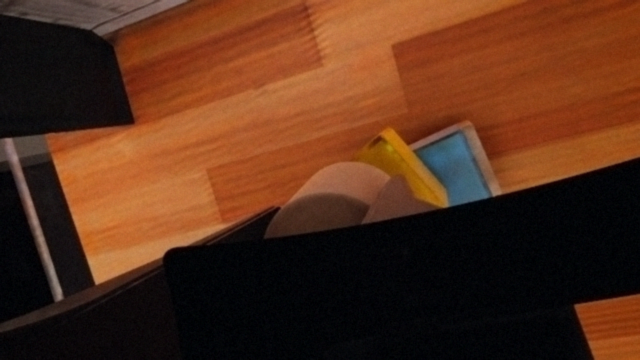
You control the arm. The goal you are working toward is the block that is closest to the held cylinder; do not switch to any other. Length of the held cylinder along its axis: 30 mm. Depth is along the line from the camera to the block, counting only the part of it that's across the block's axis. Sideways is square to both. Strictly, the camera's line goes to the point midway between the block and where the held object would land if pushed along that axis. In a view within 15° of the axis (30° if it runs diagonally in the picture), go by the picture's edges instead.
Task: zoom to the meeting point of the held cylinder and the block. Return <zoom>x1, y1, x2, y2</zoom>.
<zoom>220, 90, 490, 360</zoom>
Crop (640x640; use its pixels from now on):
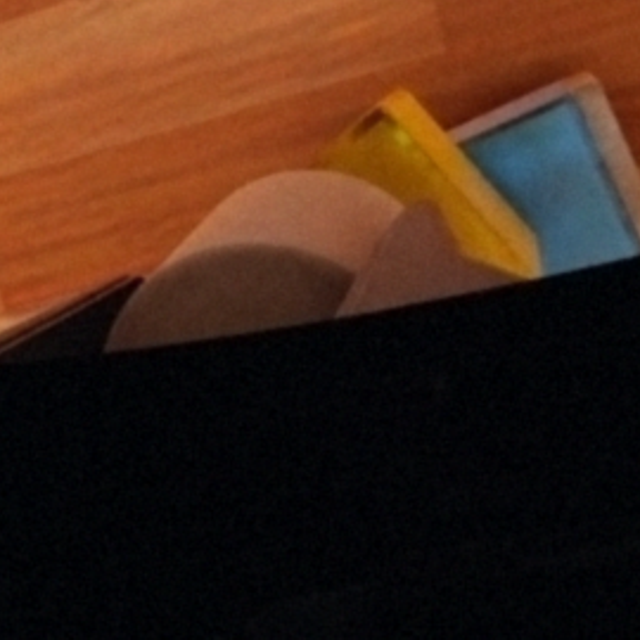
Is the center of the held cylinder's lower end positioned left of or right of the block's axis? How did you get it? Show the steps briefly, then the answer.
Leading end at (314,298), block at (366,276)
Gap along the axis ≈ 13.4 mm
Pushed straight on, it lands at (333,271)
Its miss has a component of 31.4 px left
Scale that way ≈ 8.42 px/mm
Offset = 31.4 / 8.42 = 3.7 mm
Answer: Left
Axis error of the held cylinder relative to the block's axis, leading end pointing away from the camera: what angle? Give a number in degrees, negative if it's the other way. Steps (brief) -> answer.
Leading end at (314,298)
10 mm back along its center line: (299,330)
If it were straight, that would be at (297,323)
The difference has a component of 4.7 px away from the camera
At about 9.45 px/mm, that's 4.7 / 9.45 = 0.5 mm
Its tail end leans asin(0.5 / 10) = 3° that way, so its leading end points toward the camera
Answer: -3
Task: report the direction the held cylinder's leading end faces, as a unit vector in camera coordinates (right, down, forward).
[0.22, -0.24, 0.95]
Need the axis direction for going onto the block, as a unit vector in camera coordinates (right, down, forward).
[0.23, -0.18, 0.96]
